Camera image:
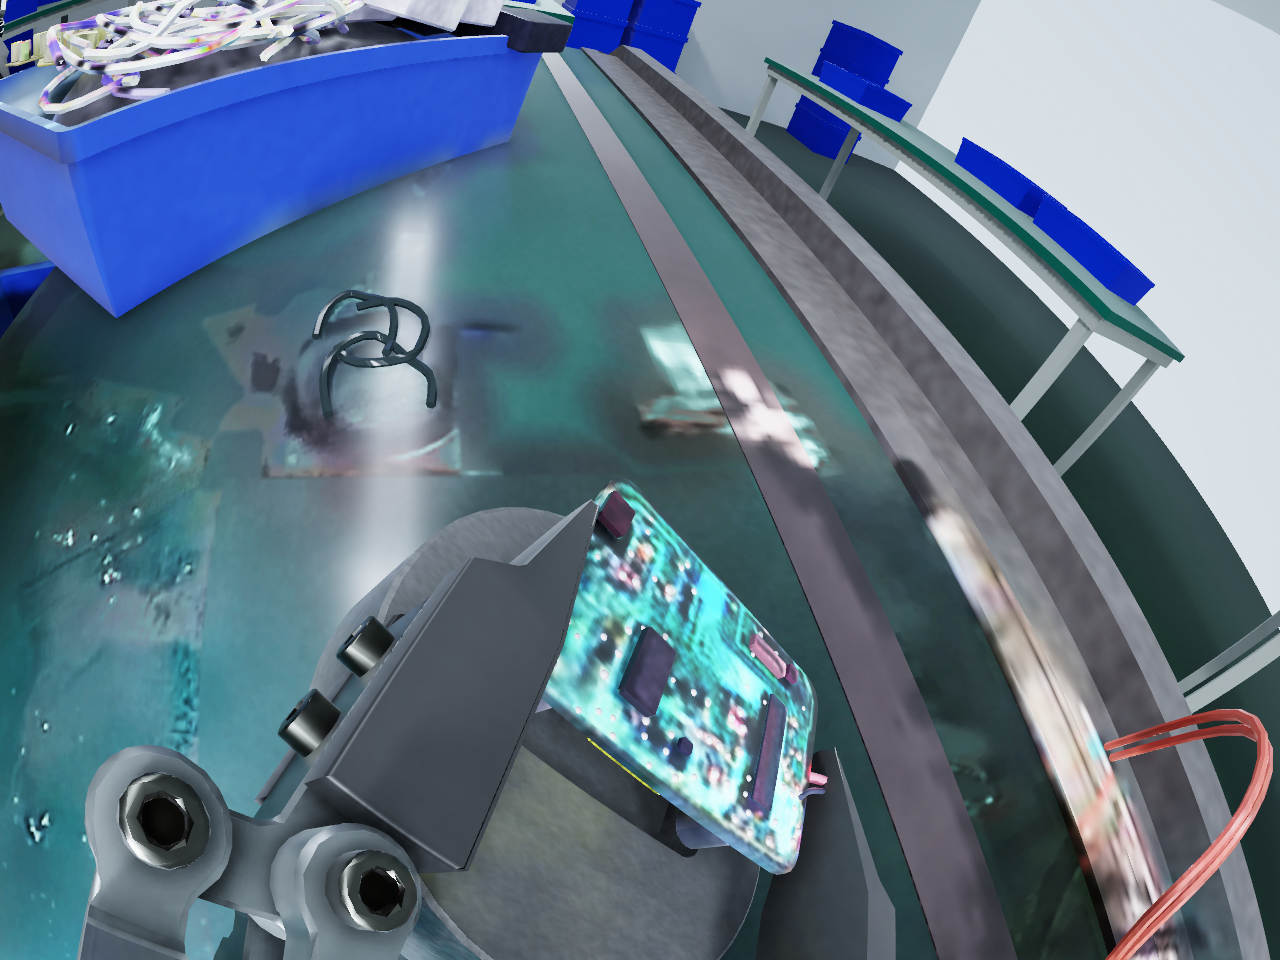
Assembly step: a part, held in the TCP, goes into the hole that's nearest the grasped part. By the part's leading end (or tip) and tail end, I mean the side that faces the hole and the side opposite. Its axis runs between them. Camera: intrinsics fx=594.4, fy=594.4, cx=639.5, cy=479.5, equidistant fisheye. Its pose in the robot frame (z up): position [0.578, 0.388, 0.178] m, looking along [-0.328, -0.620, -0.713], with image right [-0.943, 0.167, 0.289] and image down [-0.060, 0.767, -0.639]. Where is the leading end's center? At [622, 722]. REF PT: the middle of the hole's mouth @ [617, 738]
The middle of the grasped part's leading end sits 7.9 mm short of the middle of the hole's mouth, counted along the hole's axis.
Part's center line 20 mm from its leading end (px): [710, 696]
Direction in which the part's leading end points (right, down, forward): [-0.71, 0.45, 0.54]
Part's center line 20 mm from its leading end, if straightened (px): [712, 684]
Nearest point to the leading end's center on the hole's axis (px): [647, 727]
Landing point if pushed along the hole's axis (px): [591, 734]
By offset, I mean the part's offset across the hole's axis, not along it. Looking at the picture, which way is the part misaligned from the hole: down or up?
Up
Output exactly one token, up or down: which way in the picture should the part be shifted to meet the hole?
down
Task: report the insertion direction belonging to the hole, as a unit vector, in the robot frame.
[0.52, 0.00, -0.86]
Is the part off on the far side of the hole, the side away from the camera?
No
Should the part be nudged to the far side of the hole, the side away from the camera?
Yes
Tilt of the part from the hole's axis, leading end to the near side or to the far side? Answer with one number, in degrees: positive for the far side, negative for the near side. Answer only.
5.2
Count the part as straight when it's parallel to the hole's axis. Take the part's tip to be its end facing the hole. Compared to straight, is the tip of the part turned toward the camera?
No
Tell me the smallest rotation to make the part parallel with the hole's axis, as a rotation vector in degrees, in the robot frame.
[5, -3, 3]
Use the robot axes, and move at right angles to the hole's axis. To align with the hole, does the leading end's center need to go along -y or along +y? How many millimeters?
0 mm
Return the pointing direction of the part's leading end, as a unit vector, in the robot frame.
[0.47, -0.11, -0.88]
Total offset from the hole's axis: 7 mm
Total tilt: 7.0°
